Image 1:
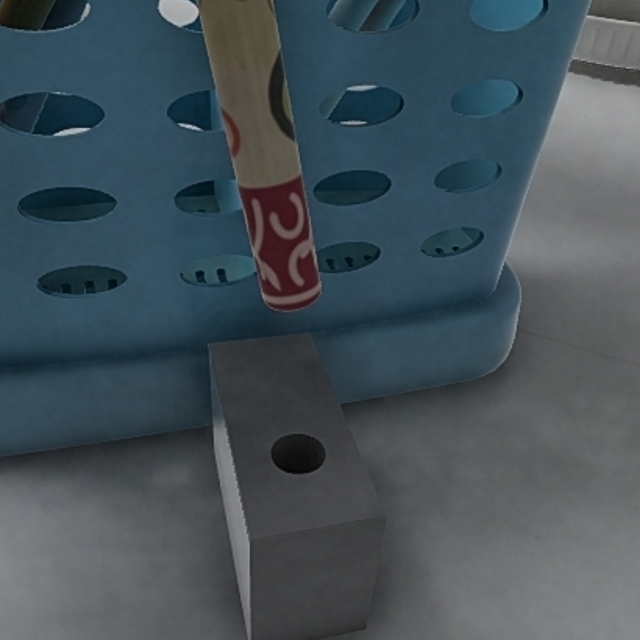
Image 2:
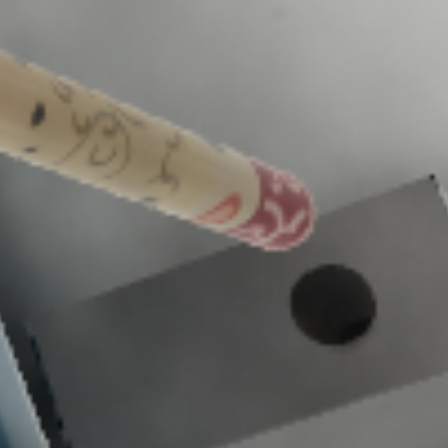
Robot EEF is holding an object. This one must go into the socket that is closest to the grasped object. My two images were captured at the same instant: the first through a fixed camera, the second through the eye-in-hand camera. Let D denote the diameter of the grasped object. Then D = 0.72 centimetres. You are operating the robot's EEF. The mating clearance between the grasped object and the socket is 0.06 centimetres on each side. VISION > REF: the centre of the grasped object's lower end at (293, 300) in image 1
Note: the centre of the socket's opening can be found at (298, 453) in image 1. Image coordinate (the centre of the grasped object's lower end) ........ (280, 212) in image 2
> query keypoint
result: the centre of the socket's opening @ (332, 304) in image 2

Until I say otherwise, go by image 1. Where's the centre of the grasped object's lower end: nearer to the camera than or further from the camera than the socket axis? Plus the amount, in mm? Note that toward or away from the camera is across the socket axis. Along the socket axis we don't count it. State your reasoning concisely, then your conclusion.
Image 1: leading end at (293, 300), socket at (298, 453)
Image 2: leading end at (280, 212), socket at (332, 304)
Let g be the gap along the axis, d the offset away from image 1's camera, and s the offset to the right in image 1
s ≈ -1.6 mm
In image 1 it looks 18.5 mm out along the axis: 0.69 g + 0.72 d + 0.01 s = 18.5
In image 2 it looks 1.5 mm across the axis (right is positive): -0.86 d + 0.5 s = 1.5
Solving: g = 29.6 mm, d = -2.7 mm
Answer: nearer, 2.7 mm
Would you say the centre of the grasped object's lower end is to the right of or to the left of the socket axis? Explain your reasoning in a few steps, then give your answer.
Leading end at (293, 300), socket at (298, 453)
Gap along the axis ≈ 29.7 mm
Pushed straight in, it lands at (287, 466)
Its miss has a component of 10.6 px to the left
Scale that way ≈ 6.58 px/mm
Offset = 10.6 / 6.58 = 1.6 mm
Answer: left
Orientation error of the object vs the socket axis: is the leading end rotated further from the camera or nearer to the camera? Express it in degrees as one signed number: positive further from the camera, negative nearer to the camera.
-6
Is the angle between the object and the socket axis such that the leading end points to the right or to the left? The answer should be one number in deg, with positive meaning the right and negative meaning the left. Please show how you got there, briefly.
Leading end at (293, 300)
30 mm back along its center line: (241, 33)
If it were straight, that would be at (304, 35)
The difference has a component of 65.1 px to the left
At about 10.38 px/mm, that's 65.1 / 10.38 = 6.3 mm
Its rear end leans asin(6.3 / 30) = 12° that way, so its leading end points to the right
Answer: 12
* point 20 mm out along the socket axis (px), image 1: (303, 350)
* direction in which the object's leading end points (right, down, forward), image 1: [0.15, 0.84, 0.53]
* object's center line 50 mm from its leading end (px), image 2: (67, 127)
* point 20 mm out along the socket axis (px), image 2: (277, 235)
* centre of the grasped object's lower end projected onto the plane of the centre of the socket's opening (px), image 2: (361, 317)
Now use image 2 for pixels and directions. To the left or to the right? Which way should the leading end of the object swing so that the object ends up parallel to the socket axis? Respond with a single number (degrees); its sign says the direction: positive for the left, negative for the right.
7
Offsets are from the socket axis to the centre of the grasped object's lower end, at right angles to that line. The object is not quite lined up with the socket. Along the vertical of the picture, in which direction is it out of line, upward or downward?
Downward
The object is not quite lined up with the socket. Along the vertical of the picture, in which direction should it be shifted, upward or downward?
Upward
